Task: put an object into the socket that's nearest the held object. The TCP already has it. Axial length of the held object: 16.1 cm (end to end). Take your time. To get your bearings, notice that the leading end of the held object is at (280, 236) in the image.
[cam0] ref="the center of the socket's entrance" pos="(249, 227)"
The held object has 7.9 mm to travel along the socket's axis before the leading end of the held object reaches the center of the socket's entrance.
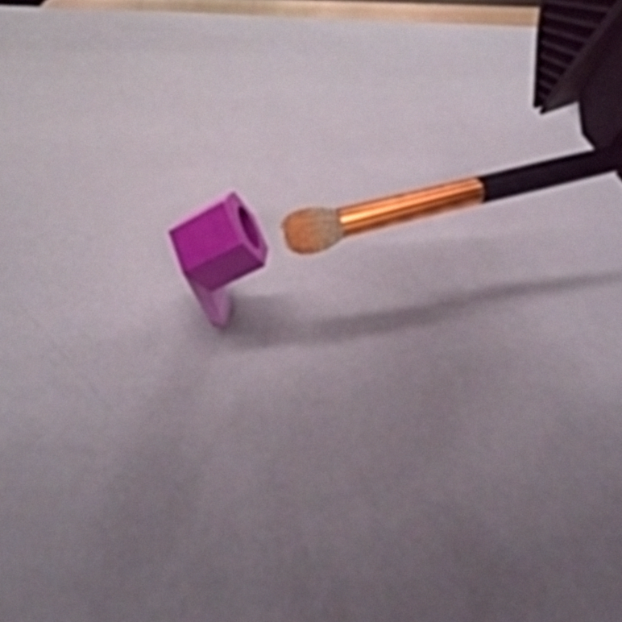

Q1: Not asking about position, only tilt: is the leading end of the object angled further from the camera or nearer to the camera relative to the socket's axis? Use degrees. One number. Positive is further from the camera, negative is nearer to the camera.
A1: -14
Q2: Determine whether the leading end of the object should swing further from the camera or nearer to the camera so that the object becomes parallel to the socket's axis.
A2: further
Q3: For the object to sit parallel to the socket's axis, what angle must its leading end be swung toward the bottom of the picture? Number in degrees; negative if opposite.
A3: 14
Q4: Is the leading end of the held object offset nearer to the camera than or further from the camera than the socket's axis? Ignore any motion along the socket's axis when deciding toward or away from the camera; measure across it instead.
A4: nearer
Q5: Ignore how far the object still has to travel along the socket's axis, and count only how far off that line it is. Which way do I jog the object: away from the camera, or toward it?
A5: away
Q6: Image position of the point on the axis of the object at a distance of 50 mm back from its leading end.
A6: (466, 192)
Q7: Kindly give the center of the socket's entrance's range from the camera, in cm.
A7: 8.1 cm
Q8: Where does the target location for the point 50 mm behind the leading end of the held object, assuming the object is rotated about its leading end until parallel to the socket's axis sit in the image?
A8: (480, 137)
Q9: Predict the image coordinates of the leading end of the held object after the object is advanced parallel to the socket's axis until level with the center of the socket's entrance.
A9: (254, 249)
